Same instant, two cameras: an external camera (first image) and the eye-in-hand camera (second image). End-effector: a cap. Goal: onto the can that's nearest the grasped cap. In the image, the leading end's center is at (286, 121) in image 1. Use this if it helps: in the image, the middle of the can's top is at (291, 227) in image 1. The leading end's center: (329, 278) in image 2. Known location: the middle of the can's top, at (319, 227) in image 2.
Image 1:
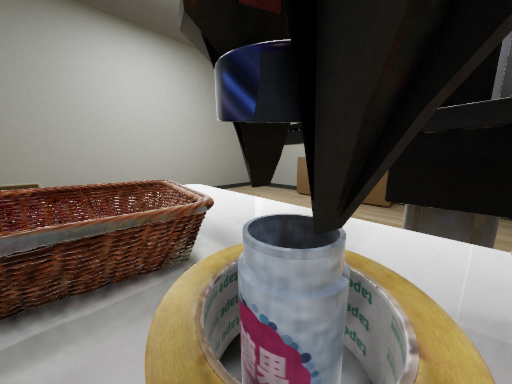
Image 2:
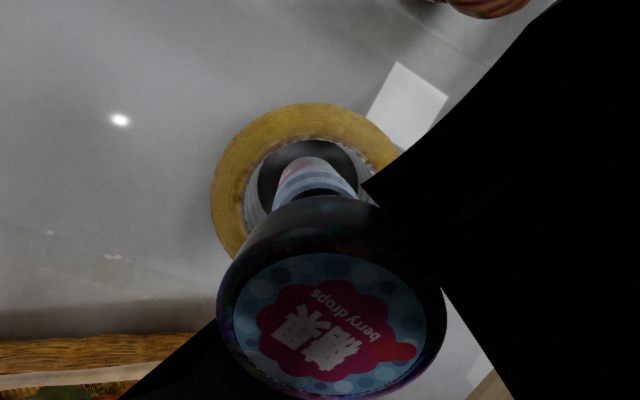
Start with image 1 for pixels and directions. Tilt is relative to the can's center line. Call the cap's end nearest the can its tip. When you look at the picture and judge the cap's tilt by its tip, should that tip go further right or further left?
The tip should go further right.
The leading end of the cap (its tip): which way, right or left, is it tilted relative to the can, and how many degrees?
Left, 2.8°
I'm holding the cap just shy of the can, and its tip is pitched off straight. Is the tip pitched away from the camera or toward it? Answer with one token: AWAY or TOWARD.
AWAY
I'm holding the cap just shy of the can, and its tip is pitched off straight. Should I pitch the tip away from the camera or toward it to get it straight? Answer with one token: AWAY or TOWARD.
TOWARD
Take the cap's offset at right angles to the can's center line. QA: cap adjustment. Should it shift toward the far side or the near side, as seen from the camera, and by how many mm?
Far side, 0.8 mm
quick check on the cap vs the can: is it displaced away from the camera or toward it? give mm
toward the camera, 0.8 mm
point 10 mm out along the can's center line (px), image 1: (292, 203)
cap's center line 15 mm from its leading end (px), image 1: (288, 73)
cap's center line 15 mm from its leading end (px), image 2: (327, 325)
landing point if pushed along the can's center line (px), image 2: (316, 221)
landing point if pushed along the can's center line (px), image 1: (284, 228)
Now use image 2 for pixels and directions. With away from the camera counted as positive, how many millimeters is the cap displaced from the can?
-2.9 mm
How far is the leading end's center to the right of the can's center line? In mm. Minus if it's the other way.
-0.6
